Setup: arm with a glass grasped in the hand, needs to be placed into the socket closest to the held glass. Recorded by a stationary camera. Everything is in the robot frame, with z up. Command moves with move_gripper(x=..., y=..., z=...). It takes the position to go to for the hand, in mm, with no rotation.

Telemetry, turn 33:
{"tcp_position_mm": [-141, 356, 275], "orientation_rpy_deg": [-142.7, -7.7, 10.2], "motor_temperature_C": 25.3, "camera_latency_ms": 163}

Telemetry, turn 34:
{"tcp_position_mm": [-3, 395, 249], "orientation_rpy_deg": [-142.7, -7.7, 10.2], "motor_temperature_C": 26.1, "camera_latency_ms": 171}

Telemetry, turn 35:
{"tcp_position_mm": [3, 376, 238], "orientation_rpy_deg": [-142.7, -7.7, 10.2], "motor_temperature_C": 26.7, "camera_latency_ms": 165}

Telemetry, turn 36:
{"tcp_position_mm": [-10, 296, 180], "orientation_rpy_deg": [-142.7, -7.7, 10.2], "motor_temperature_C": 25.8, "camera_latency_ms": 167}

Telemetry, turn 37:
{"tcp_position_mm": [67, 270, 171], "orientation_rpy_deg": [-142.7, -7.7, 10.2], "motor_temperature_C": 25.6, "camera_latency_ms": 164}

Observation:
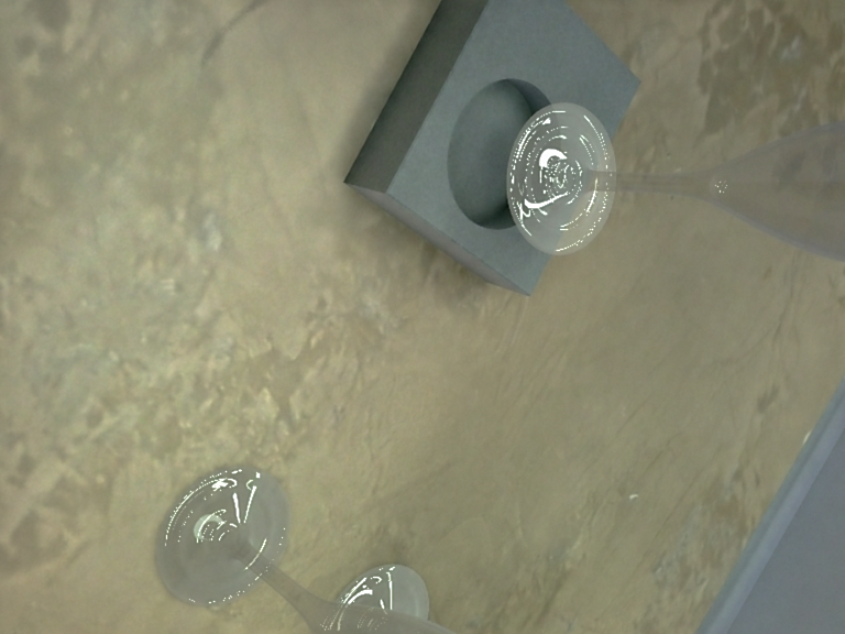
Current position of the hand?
[67, 270, 171]
